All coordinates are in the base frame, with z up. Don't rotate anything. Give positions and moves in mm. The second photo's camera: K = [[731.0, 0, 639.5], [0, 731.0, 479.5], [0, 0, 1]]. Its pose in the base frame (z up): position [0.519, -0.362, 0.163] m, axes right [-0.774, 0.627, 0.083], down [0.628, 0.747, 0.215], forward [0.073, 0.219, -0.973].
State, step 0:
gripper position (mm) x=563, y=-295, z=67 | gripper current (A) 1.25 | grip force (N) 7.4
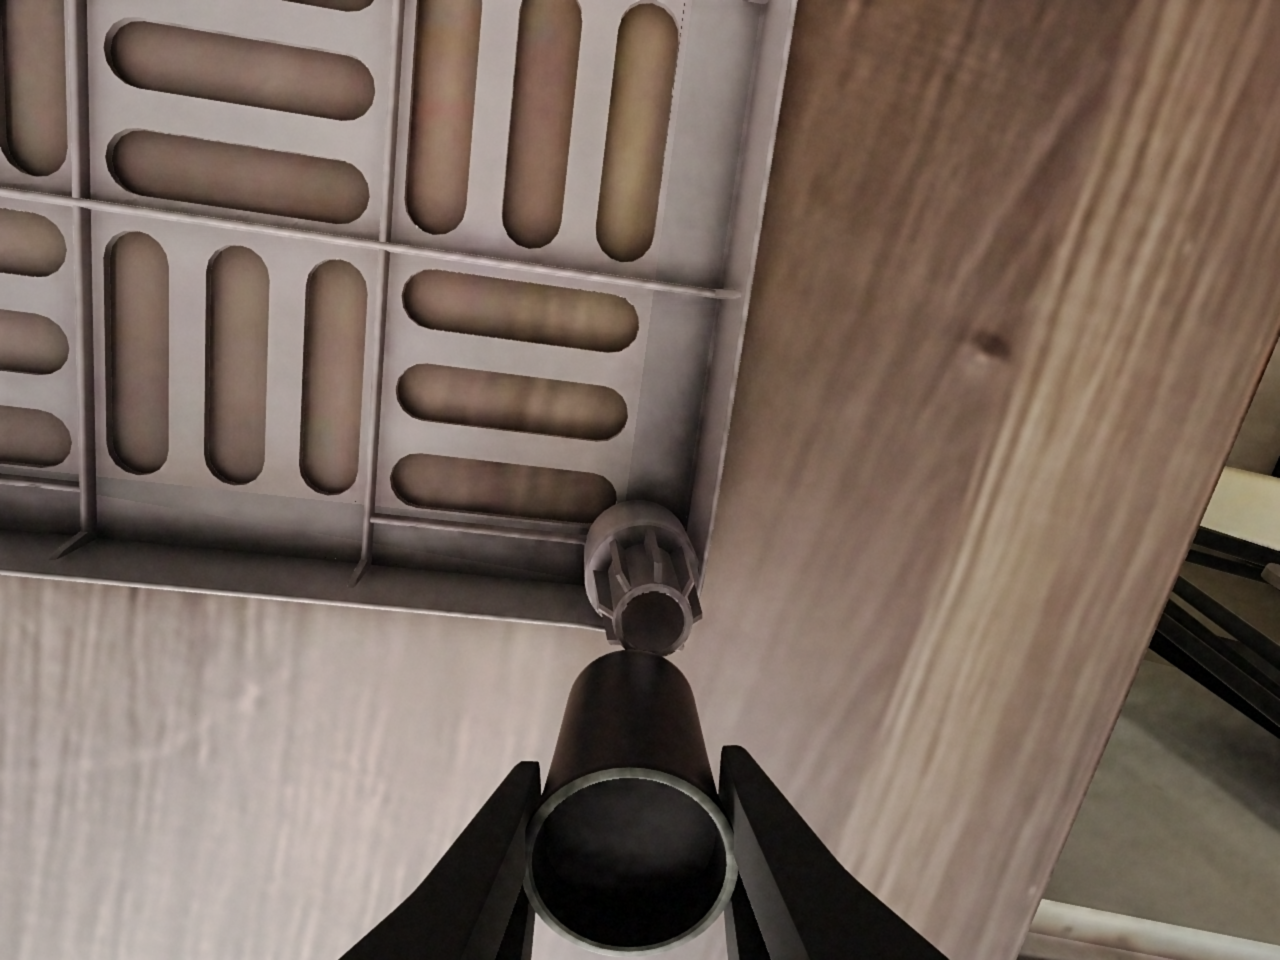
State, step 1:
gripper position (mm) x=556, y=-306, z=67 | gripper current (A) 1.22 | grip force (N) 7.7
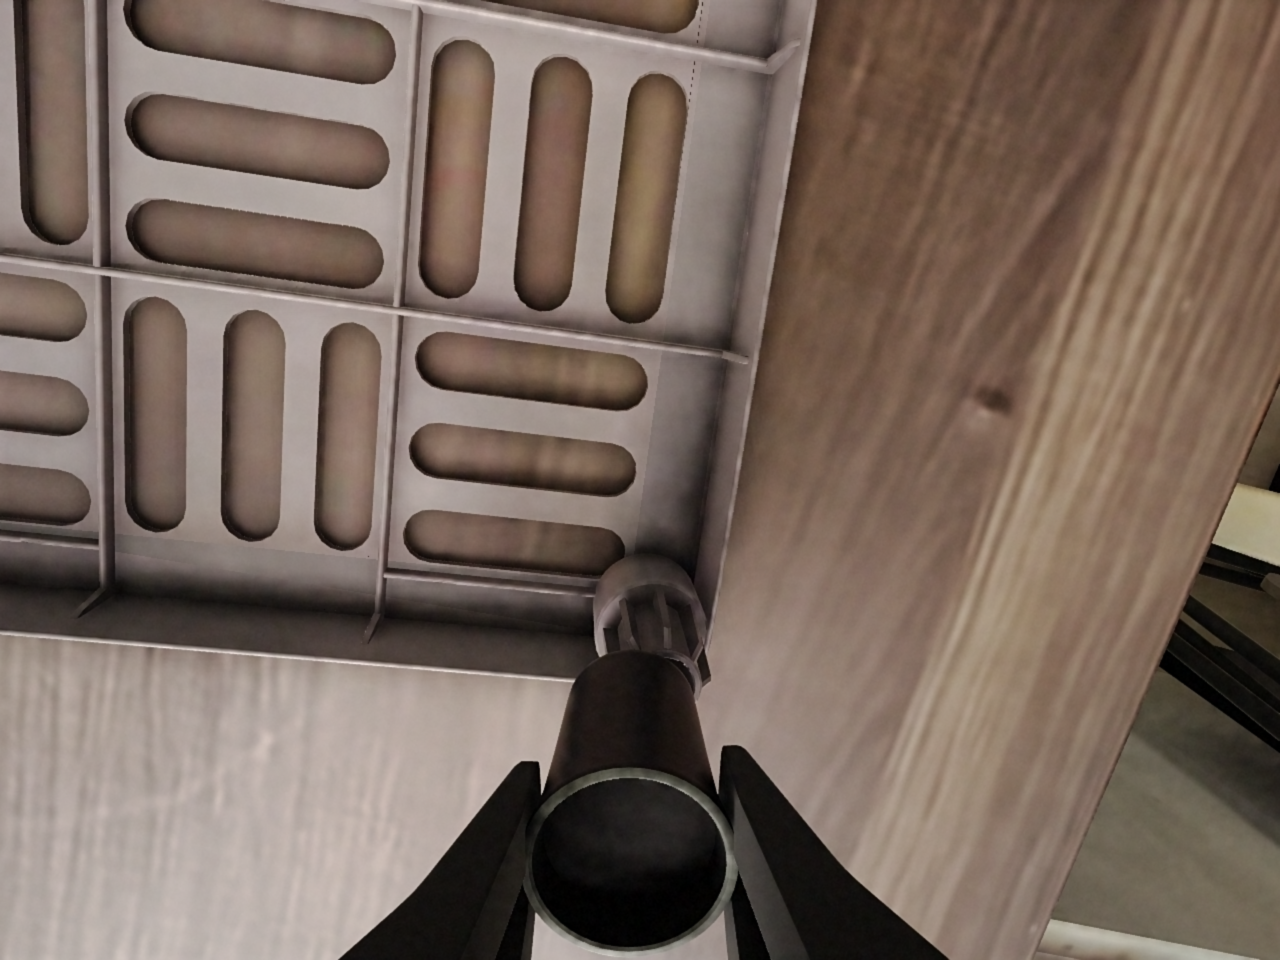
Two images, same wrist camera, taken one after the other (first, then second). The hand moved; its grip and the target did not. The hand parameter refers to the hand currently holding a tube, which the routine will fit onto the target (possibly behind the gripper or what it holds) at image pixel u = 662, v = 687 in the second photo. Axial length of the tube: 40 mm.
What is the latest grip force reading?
7.7 N

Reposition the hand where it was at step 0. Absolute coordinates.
x=563, y=-295, z=67

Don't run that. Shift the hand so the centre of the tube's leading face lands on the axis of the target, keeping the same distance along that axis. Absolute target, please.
x=550, y=-304, z=67

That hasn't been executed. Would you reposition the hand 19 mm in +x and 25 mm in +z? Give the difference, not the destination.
x=19, y=0, z=25
